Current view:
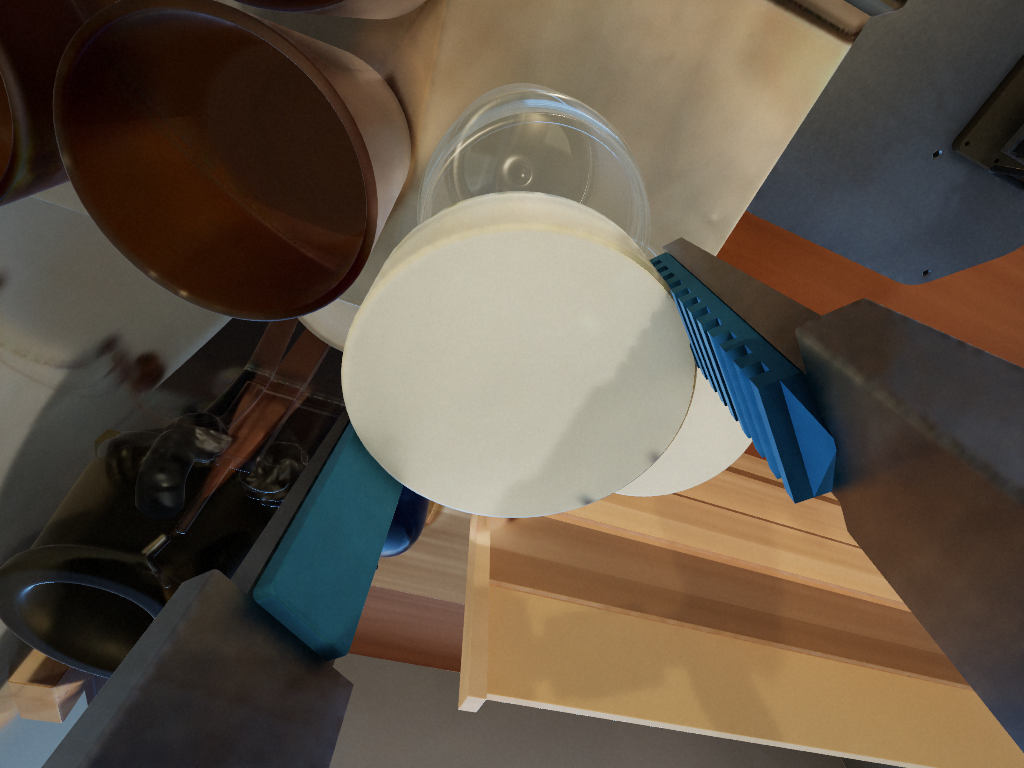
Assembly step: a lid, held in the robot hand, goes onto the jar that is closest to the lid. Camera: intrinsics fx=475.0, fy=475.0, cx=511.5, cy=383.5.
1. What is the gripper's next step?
Move the lid 6.8 mm right and 12.3 mm closer to the camera. Then push it straight on.

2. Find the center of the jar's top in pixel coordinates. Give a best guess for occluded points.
x=535, y=244

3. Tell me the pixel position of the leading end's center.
x=516, y=344

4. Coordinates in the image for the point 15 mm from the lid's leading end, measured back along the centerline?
x=519, y=384

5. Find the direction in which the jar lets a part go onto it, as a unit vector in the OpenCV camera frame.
[-0.02, -0.55, 0.83]

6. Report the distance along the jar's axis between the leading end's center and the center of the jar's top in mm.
26.1 mm

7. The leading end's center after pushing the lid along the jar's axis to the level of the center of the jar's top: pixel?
x=513, y=295

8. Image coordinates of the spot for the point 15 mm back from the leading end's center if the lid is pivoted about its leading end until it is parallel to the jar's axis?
x=518, y=384
